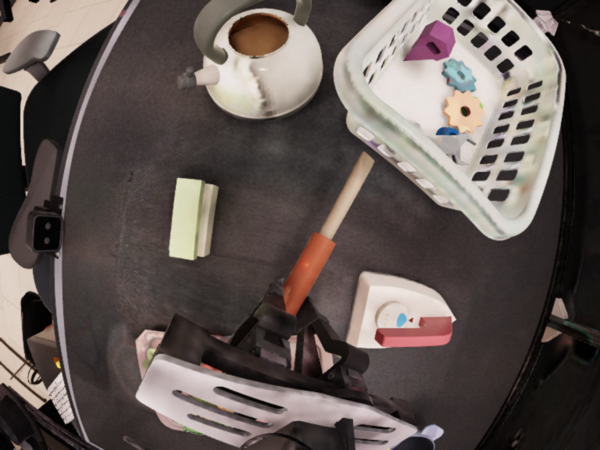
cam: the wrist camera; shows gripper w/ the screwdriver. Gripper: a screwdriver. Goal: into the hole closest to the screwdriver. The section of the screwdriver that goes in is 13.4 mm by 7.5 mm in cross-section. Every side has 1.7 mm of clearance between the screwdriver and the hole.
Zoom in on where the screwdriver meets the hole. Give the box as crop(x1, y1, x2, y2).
crop(270, 0, 500, 230)
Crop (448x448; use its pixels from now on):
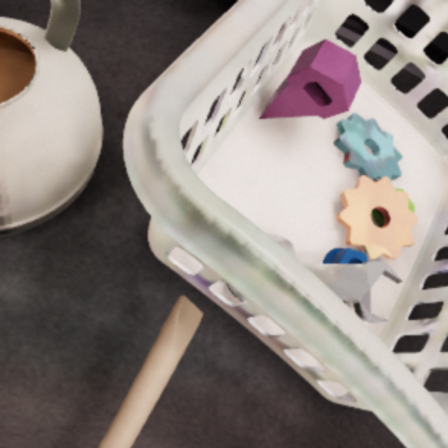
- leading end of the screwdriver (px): (192, 304)
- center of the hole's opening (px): (317, 94)
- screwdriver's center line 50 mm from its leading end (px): (139, 403)
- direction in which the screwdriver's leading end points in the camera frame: [0.49, -0.87, 0.08]
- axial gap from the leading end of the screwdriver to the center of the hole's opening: 148.6 mm
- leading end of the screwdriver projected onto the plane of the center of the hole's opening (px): (309, 94)

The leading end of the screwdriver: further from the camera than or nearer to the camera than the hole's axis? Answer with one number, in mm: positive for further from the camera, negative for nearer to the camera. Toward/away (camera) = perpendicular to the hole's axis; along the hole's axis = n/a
3.7

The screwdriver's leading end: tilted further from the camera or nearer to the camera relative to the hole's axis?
further

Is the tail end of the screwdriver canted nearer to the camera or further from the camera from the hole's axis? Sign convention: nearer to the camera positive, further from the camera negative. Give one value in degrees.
5

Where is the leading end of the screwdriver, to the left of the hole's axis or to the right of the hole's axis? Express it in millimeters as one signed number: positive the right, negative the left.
-4.0

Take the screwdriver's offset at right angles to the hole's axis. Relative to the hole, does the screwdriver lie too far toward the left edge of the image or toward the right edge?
It lies too far toward the left edge.

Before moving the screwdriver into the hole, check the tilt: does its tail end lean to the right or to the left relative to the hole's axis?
right

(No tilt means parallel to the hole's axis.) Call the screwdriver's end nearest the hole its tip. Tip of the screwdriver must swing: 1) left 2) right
2

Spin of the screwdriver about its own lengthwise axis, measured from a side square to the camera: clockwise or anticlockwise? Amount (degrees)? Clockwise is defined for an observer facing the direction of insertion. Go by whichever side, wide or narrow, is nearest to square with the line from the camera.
clockwise, 33 degrees
